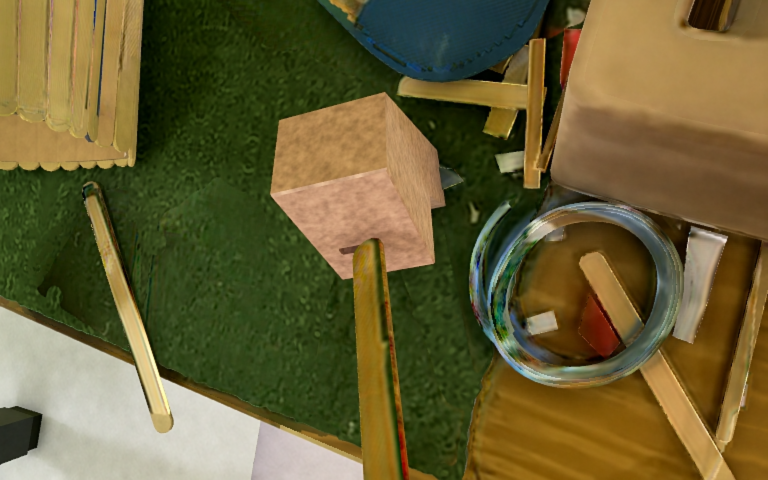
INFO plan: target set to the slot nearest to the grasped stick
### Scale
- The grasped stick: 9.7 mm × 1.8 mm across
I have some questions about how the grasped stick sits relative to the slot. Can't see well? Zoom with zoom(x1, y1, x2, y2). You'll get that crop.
zoom(240, 150, 460, 370)
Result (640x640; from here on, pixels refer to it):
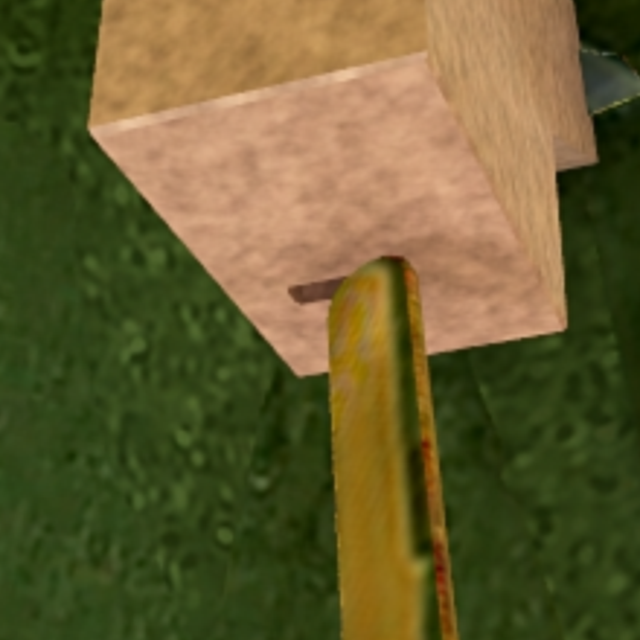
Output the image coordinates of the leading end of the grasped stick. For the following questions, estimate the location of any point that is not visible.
(369, 266)
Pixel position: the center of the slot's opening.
(346, 286)
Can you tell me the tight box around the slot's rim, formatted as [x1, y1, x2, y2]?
[287, 268, 405, 303]
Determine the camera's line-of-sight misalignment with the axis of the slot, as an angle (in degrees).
59°
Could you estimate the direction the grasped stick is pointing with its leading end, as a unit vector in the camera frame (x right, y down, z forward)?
[-0.08, -0.70, 0.71]
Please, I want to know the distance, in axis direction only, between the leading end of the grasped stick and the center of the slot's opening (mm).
2.7 mm
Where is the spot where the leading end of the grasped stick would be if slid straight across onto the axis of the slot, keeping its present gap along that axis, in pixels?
(345, 310)
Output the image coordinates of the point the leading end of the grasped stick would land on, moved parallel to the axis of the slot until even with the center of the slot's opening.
(368, 241)
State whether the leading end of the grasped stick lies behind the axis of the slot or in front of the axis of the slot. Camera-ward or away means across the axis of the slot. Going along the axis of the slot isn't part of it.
In front
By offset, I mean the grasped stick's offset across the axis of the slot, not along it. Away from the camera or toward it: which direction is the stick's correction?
Away from the camera.
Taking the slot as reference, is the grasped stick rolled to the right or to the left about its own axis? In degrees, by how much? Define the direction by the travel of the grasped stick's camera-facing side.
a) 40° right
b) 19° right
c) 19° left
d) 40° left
c
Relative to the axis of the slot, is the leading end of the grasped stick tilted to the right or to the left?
Left
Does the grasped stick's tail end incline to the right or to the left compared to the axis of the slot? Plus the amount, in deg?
Right, 3°
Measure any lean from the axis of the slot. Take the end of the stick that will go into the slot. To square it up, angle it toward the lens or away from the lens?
Toward the lens
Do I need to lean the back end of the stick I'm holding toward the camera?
No.
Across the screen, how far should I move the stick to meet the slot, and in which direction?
2.1 mm to the left
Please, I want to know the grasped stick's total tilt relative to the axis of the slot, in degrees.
14°
